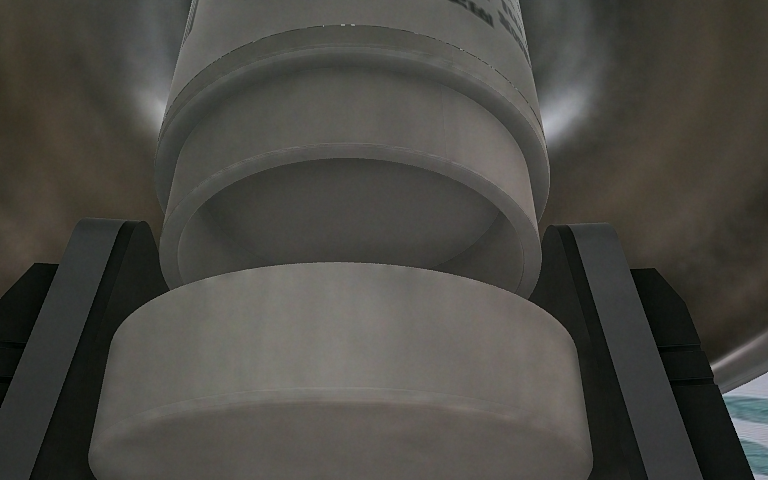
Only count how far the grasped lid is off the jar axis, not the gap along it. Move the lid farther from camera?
No

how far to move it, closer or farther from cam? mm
closer, 6.1 mm

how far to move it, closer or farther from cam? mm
closer, 6.1 mm

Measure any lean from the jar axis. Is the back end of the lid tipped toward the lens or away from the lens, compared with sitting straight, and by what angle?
Away from the lens, 6°

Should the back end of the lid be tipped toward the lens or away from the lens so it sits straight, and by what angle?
Toward the lens, 6°

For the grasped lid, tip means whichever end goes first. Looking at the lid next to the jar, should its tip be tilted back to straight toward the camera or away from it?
Its tip should be tilted back away from the camera.
